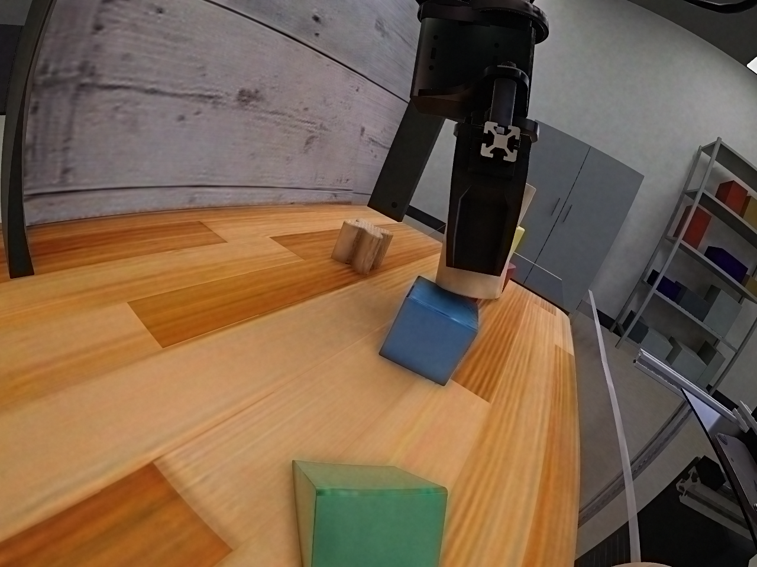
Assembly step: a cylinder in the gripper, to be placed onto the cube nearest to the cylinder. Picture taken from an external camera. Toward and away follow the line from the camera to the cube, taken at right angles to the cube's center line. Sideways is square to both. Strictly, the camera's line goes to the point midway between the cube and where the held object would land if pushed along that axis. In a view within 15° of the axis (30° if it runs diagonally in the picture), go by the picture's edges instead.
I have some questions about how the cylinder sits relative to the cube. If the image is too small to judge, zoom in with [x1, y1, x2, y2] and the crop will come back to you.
[350, 200, 540, 390]
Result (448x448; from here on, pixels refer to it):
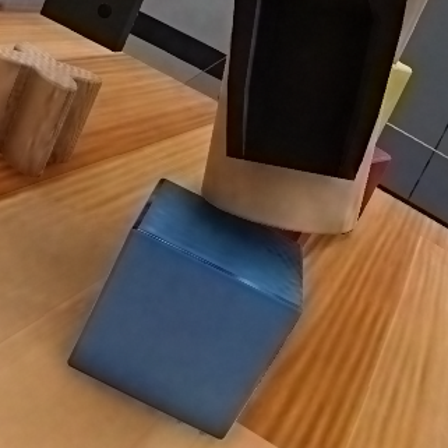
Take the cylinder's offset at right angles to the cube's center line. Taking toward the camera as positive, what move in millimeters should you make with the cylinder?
12.0 mm
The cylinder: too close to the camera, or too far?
Too far
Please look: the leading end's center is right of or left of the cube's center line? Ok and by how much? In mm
Right, 5.8 mm
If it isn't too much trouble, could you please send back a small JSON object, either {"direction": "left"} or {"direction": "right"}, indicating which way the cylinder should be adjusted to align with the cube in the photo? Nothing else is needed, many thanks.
{"direction": "left"}
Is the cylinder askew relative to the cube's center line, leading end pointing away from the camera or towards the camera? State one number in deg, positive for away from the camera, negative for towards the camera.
-4
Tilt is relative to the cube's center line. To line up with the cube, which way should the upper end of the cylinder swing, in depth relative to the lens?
Toward the lens
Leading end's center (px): (278, 209)
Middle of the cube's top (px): (227, 236)
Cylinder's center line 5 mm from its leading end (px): (283, 183)
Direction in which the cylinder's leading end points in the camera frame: [-0.16, 0.95, 0.25]
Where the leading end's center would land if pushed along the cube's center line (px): (266, 232)
